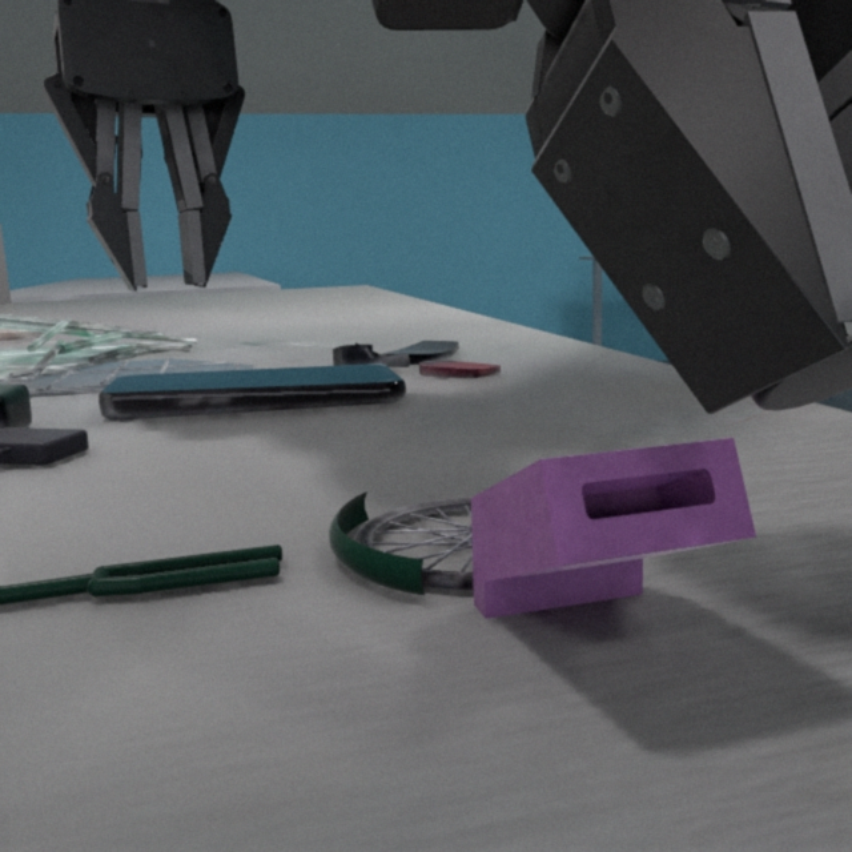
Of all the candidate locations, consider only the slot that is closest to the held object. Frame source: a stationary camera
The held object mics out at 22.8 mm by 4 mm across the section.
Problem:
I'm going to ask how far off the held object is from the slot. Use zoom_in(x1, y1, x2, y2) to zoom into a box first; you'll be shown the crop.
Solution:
zoom_in(482, 200, 852, 570)
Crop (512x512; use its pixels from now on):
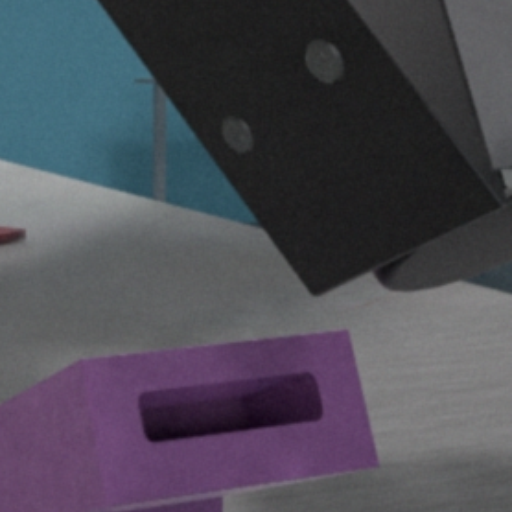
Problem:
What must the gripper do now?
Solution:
Swing the held object's rear end 12 degrees down in the image, pivoting on its leading end. Roll it 6 degrees clockwise, as seen from its rear end. Shift the held object 6 mm down in the image and 7 mm toward the camera. Then push it straight in.
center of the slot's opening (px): (232, 406)
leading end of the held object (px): (422, 274)
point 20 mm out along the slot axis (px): (318, 377)
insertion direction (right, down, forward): [-0.22, 0.24, 0.95]
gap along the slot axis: 34 mm
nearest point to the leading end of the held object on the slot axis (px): (393, 352)
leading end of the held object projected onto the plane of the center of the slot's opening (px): (258, 344)
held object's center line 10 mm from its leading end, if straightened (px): (490, 246)
